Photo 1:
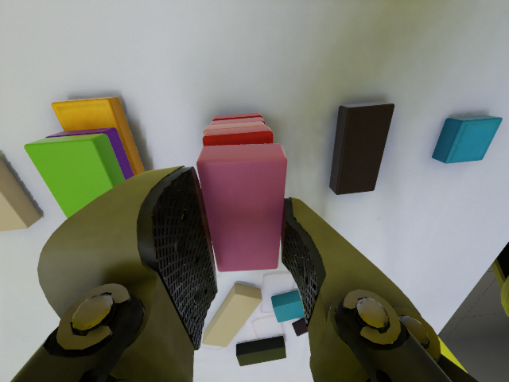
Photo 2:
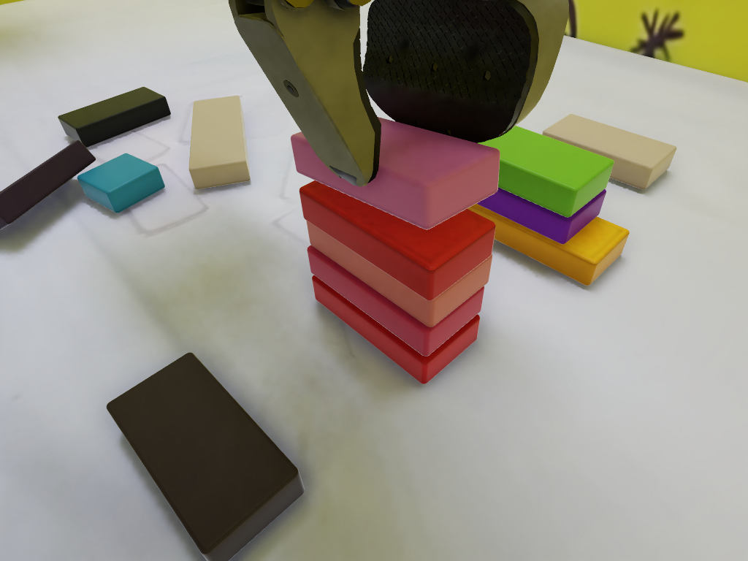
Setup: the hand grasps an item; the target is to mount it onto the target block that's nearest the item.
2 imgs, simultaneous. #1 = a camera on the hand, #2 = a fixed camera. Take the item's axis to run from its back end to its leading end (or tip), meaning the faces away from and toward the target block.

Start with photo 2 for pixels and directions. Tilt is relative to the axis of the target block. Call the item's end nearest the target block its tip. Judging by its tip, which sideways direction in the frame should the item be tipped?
Left
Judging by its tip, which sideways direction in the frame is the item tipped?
Right
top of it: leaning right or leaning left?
left
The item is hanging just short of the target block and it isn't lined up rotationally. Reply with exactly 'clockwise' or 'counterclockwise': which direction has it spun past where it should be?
clockwise
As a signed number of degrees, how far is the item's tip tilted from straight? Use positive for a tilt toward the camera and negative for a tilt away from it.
+8°
